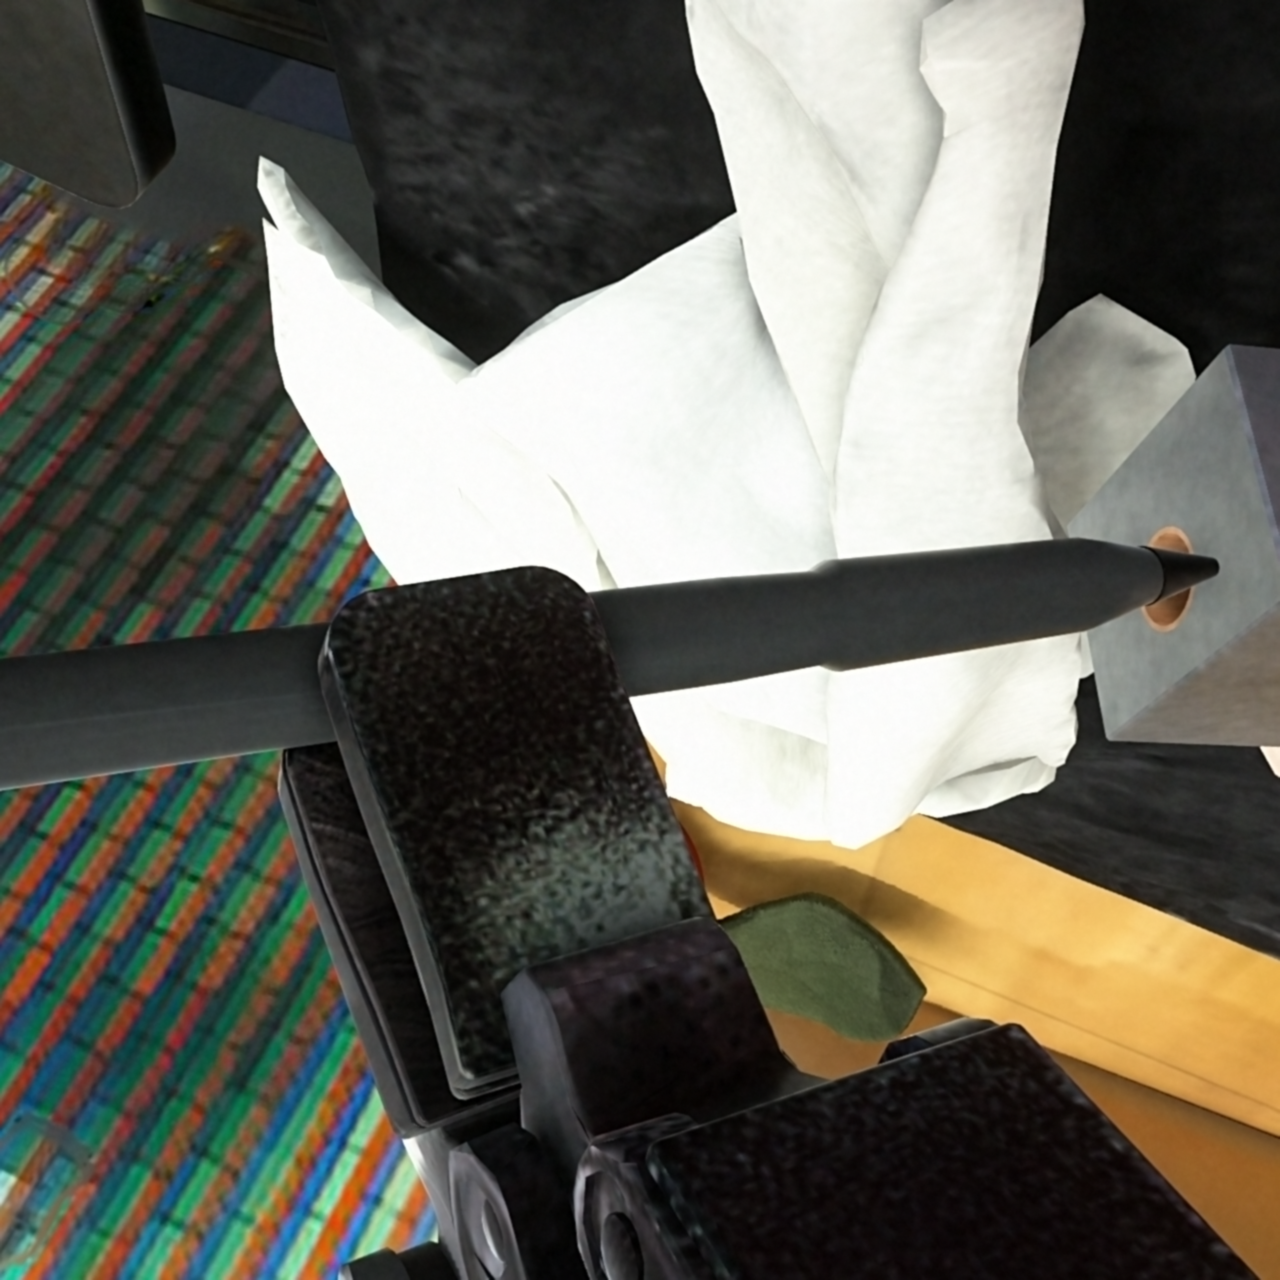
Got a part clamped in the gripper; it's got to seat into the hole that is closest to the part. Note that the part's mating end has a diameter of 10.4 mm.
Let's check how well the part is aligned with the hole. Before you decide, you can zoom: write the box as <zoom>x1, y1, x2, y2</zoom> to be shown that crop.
<zoom>730, 290, 1280, 840</zoom>
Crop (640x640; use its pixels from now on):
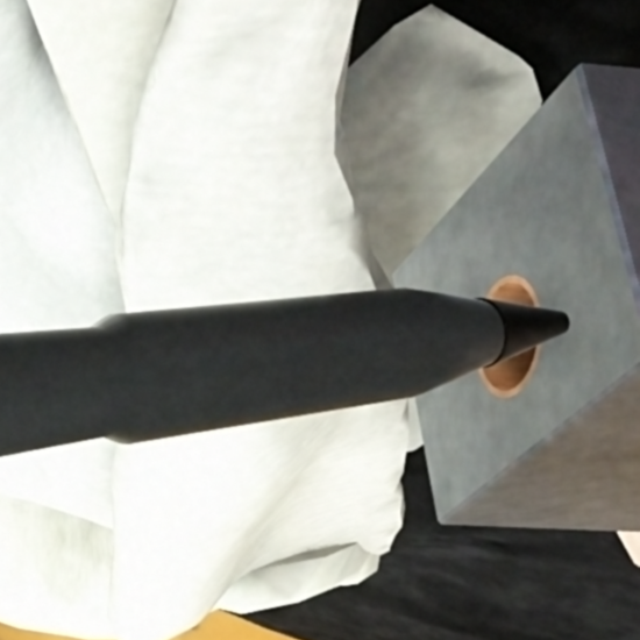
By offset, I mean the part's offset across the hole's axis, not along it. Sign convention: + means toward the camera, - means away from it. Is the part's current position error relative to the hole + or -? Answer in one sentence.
The error is +.
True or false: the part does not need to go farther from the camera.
False
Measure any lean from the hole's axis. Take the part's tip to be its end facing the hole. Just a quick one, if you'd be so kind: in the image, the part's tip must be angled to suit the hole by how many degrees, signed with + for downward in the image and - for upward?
+8°
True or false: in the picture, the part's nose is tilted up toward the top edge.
True
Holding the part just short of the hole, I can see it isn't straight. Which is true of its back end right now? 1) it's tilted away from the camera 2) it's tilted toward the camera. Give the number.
2
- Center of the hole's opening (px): x=507, y=336
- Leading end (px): x=561, y=322
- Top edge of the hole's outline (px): x=512, y=281
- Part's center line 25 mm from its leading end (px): x=350, y=349
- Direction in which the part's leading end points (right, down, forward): [0.91, -0.12, 0.40]
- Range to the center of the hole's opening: 19.4 cm
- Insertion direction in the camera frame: [0.98, 0.05, 0.17]
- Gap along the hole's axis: 8 mm
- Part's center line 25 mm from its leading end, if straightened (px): x=313, y=306
